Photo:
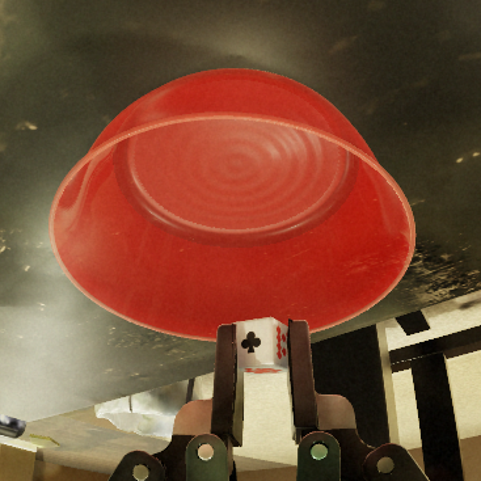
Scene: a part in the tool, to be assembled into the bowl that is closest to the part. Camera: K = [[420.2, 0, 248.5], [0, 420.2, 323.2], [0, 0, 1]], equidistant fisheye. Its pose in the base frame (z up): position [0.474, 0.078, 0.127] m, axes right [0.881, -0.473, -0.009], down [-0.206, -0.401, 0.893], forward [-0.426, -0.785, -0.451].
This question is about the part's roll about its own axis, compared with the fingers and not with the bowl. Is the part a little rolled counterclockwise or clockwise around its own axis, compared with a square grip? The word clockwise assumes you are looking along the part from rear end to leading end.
counterclockwise
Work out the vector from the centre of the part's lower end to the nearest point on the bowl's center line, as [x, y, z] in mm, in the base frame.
[-2.0, 18.6, 0.0]
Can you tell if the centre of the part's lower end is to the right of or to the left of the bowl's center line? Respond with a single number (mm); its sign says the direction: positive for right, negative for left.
10.7
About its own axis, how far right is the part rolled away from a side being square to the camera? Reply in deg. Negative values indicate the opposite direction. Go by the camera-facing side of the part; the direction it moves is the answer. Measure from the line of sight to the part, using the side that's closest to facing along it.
-27
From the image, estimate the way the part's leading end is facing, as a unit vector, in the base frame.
[0.08, 0.16, -0.98]
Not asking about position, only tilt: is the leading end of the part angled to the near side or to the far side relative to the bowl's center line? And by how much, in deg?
near side, 10 degrees
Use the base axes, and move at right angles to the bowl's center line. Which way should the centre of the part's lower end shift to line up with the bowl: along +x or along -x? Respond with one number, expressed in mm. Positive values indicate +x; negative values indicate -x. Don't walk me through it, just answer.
-2.0
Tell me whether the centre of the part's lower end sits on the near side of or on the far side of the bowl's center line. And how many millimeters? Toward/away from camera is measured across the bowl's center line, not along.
far side, 15.3 mm
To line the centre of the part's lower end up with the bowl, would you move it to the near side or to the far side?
near side
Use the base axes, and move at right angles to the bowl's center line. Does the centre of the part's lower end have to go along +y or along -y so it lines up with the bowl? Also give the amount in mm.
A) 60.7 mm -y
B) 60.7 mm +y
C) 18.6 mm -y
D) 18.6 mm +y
D
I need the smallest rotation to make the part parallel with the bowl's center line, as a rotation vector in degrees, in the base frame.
[-9, 5, 0]
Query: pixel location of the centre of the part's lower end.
[261, 324]
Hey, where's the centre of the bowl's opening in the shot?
[230, 267]
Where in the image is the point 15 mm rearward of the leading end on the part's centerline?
[262, 368]
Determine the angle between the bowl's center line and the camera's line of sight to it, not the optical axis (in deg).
56 degrees
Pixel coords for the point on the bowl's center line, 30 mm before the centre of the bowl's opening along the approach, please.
[227, 352]
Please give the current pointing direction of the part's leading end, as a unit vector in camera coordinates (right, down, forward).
[0.00, -0.96, 0.28]
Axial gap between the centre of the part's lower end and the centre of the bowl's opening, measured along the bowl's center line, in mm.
13.1 mm
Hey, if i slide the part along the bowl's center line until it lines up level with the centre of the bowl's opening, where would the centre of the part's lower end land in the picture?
[261, 292]
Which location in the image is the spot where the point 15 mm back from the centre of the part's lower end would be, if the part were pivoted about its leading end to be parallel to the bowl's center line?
[262, 366]
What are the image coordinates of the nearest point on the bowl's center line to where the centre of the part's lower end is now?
[229, 302]
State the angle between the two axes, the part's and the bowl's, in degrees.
10 degrees
